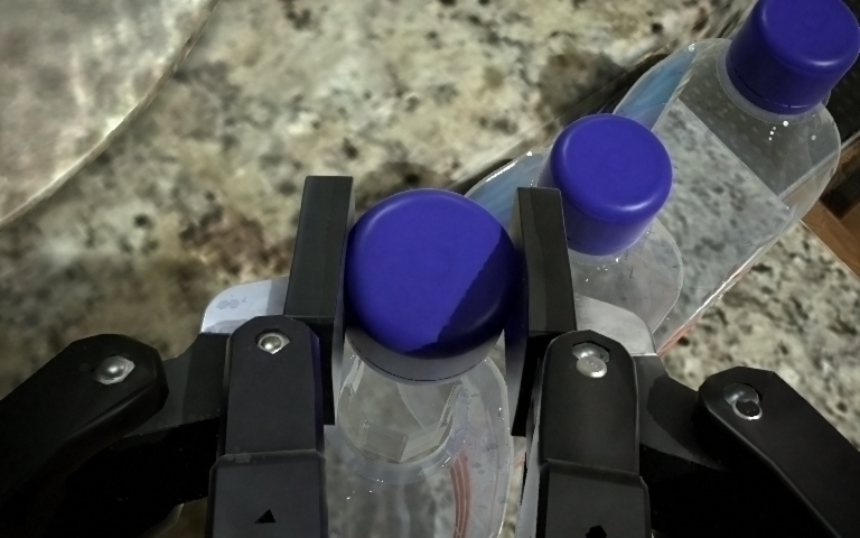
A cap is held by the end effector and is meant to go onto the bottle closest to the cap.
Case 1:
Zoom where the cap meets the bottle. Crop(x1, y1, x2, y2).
crop(260, 200, 560, 500)
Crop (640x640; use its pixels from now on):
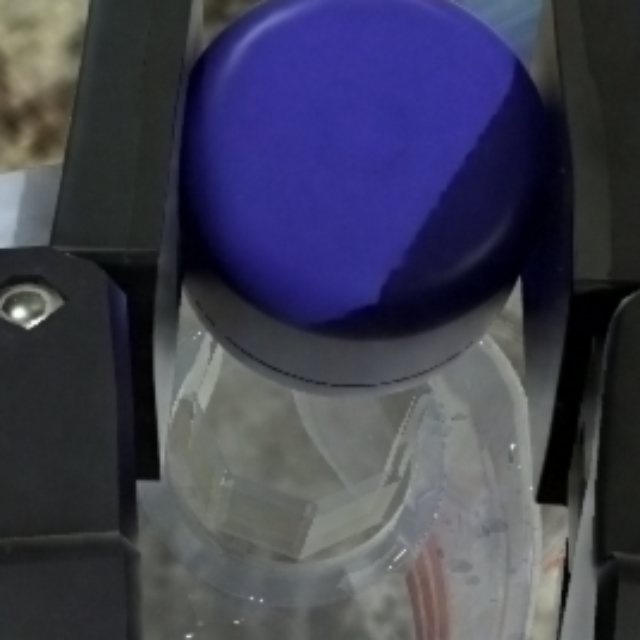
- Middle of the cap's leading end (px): [346, 228]
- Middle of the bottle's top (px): [307, 394]
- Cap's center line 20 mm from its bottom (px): [365, 139]
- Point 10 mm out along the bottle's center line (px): [317, 361]
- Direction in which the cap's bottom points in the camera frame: [-0.08, 0.37, 0.93]
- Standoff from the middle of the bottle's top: 28.2 mm
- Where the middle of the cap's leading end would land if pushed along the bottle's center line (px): [315, 338]
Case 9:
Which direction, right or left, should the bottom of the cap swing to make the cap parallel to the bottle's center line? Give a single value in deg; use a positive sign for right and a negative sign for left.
-1
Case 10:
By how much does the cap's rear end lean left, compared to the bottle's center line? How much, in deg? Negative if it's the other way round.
1
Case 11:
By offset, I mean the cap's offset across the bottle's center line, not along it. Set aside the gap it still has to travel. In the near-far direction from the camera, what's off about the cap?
It's too far from the camera.
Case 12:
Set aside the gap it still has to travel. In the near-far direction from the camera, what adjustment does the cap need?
Move it nearer the camera.
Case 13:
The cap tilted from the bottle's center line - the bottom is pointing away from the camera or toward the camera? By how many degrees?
Away, 3°
